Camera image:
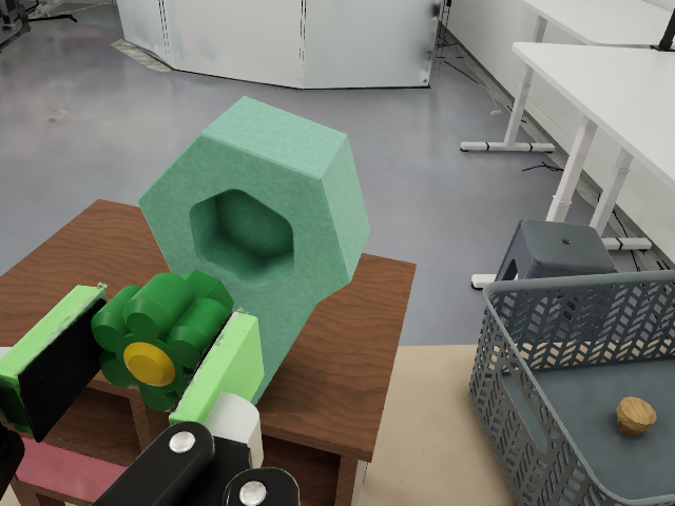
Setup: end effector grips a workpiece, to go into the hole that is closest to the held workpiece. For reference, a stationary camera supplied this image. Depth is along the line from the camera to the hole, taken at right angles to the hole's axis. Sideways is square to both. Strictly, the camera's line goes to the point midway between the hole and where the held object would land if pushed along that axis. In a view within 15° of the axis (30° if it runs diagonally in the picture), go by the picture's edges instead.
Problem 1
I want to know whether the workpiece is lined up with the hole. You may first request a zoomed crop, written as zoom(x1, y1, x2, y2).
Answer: zoom(20, 110, 340, 430)
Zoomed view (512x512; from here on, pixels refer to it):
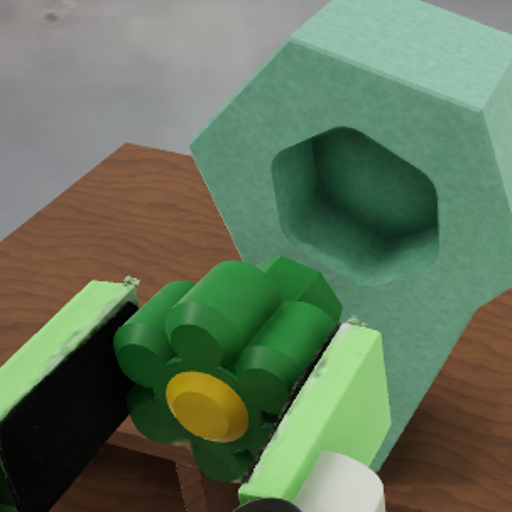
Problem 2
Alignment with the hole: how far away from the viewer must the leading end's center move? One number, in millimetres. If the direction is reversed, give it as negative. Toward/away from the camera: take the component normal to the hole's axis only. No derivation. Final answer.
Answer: -1.8
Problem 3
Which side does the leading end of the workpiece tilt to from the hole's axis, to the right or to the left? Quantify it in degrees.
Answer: 3° right
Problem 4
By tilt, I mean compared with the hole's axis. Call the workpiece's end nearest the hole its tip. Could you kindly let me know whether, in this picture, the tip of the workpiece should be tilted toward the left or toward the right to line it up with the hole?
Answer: The tip should be tilted toward the left.
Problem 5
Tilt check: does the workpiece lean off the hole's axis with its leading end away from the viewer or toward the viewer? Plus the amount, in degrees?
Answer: 4° away
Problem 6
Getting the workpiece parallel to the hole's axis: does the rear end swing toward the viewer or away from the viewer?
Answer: Away
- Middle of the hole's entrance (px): (355, 211)
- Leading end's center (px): (293, 302)
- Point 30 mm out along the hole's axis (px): (296, 292)
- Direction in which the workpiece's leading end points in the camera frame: [0.24, -0.48, 0.84]
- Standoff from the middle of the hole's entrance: 30.9 mm
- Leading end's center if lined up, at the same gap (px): (294, 295)
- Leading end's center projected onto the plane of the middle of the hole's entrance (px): (353, 217)
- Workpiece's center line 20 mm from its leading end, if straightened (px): (243, 371)
